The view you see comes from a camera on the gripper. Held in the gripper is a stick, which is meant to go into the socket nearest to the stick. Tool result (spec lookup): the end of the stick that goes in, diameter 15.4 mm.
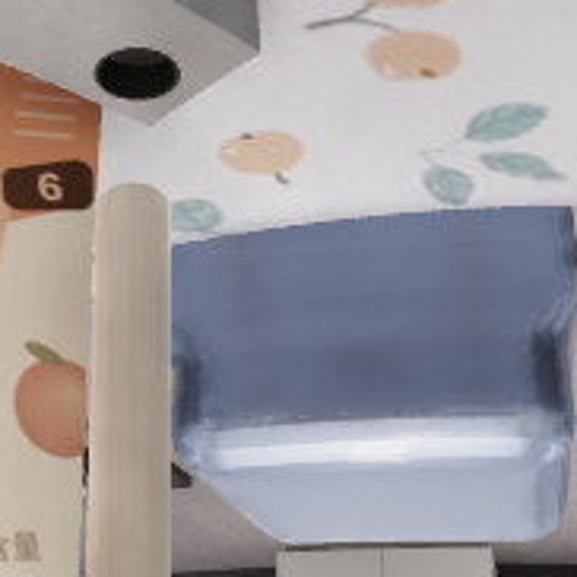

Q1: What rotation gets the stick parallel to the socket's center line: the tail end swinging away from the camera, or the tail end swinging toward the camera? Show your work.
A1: Leading end at [133, 195]
50 mm back along its center line: [130, 386]
If it were straight, that would be at [127, 398]
The difference has a component of 10.9 px toward the camera
At about 2.02 px/mm, that's 10.9 / 2.02 = 5.4 mm
Its tail end leans asin(5.4 / 50) = 6° that way, so its leading end points away from the camera
Final answer: away
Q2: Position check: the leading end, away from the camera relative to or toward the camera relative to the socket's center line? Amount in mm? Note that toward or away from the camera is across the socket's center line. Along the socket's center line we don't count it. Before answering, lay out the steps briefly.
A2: Leading end at [133, 195], socket at [137, 74]
Gap along the axis ≈ 34.7 mm
Pushed straight in, it lands at [137, 85]
Its miss has a component of 10.3 px away from the camera
Scale that way ≈ 2.74 px/mm
Offset = 10.3 / 2.74 = 3.8 mm
Final answer: away, 3.8 mm
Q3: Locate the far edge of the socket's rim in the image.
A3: [136, 98]
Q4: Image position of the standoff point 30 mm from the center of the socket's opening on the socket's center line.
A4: [133, 169]
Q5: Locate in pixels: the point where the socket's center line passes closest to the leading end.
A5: [132, 186]
